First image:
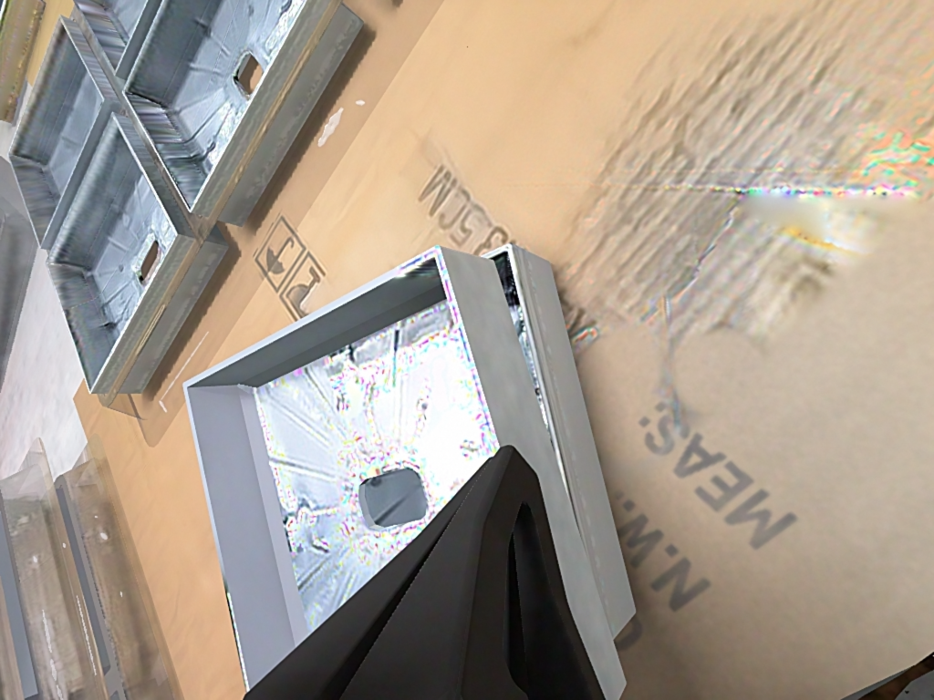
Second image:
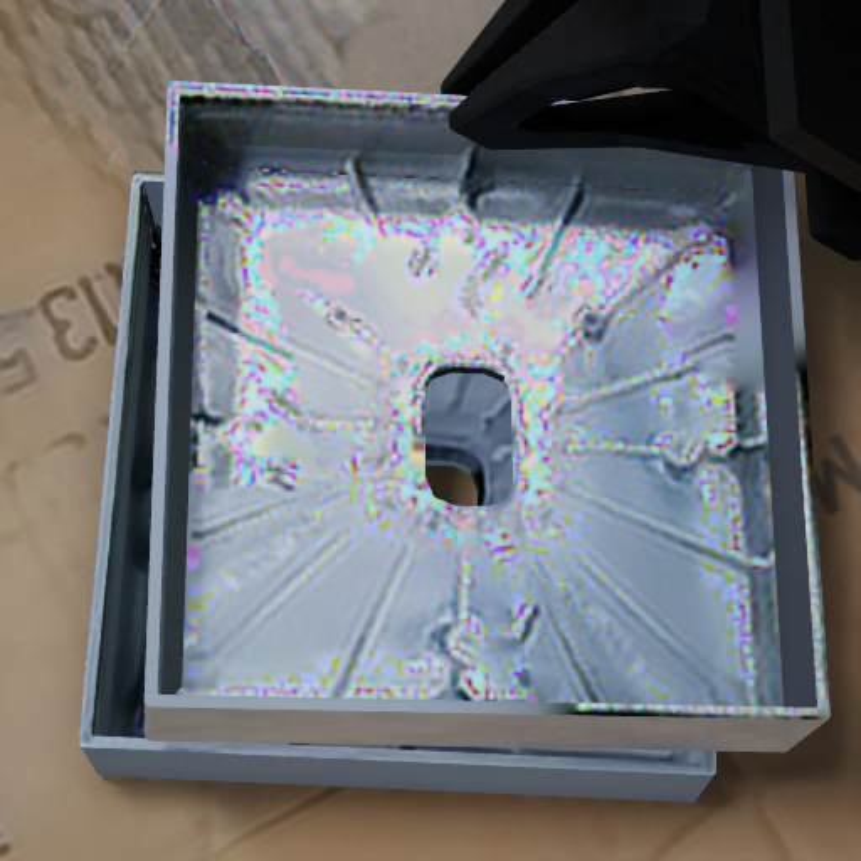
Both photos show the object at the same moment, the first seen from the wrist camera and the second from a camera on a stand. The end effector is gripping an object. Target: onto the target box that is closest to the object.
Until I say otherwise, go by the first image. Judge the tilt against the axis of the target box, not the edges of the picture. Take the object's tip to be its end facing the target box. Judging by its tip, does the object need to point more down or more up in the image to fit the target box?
down
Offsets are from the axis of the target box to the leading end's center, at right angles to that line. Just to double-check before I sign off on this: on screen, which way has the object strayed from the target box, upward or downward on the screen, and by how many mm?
Downward, 12 mm
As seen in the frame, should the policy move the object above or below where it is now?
Above
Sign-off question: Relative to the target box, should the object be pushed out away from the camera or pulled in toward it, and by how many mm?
Out away from the camera, 2 mm
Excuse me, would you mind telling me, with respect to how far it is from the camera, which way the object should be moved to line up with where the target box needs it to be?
Farther from the camera
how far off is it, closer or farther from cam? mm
closer, 2 mm
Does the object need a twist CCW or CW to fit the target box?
It needs a 3° twist CW.
